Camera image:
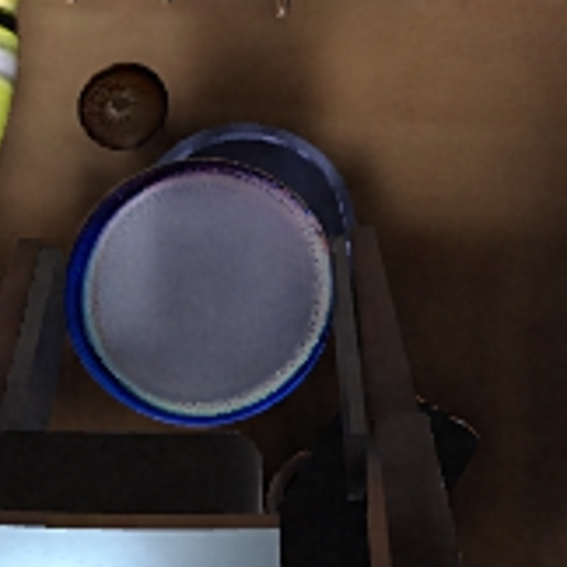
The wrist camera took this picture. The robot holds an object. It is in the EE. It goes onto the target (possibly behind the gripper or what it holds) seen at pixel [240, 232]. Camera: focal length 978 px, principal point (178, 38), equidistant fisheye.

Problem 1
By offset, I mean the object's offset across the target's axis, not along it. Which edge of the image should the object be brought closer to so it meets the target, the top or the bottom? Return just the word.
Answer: top
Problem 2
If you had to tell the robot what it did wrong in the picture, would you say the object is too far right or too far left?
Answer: I'd say it's too far left.
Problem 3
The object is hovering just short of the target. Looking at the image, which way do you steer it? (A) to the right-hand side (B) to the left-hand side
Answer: A
